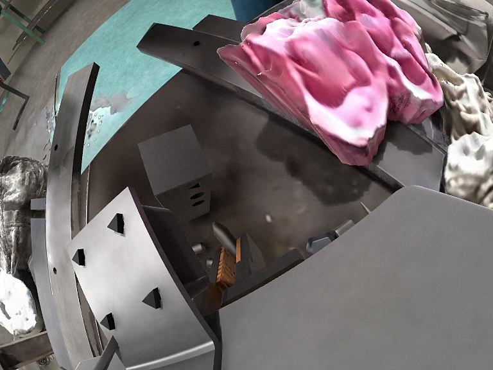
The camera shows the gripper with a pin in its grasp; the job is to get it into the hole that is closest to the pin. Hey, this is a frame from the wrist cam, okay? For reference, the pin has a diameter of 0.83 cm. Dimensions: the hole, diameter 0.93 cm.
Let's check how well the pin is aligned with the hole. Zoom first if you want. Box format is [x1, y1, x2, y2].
[150, 160, 270, 280]
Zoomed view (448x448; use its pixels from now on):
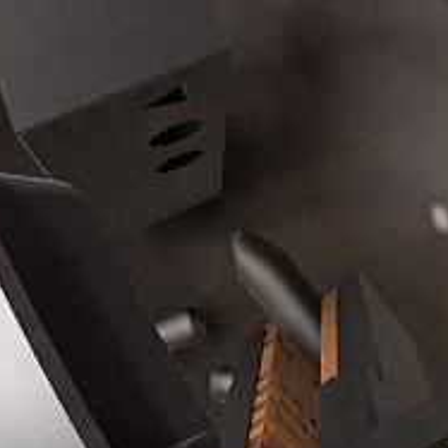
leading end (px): [237, 232]
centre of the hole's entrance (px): [176, 133]
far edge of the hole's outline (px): [179, 140]
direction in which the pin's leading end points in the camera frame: [-0.58, -0.80, -0.15]
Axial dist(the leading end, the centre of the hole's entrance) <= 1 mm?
no
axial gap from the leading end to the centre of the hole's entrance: 18.6 mm
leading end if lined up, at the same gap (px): [223, 241]
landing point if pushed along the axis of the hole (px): [188, 124]
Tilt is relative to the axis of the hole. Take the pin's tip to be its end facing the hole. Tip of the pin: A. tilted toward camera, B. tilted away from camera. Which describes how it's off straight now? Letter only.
A
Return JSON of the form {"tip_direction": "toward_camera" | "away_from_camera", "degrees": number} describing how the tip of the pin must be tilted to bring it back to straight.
{"tip_direction": "away_from_camera", "degrees": 19}
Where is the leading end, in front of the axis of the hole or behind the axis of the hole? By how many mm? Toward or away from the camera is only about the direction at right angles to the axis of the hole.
2.1 mm in front
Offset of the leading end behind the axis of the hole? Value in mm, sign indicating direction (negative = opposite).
-2.1
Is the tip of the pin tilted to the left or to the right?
The tip is tilted to the left.
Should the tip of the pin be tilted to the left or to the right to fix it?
The tip should be tilted to the right.
